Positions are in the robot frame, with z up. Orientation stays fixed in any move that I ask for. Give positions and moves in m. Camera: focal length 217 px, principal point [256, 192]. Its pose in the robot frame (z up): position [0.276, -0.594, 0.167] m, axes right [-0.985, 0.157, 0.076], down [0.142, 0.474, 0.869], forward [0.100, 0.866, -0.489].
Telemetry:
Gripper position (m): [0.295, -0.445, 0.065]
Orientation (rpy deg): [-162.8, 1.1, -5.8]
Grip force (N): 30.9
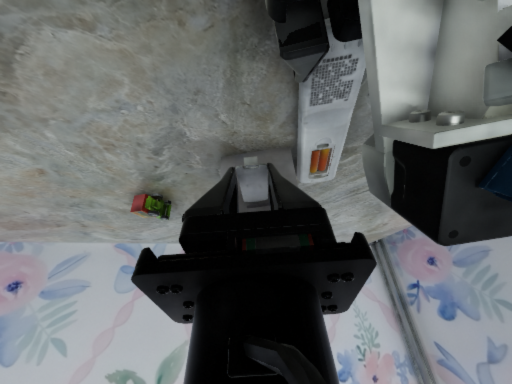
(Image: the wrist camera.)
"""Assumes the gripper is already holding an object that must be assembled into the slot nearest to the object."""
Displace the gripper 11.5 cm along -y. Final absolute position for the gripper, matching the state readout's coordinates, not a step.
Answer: [0.295, -0.560, 0.065]

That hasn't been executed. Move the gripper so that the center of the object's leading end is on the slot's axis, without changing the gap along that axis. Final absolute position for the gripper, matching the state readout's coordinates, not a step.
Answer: [0.292, -0.445, 0.069]
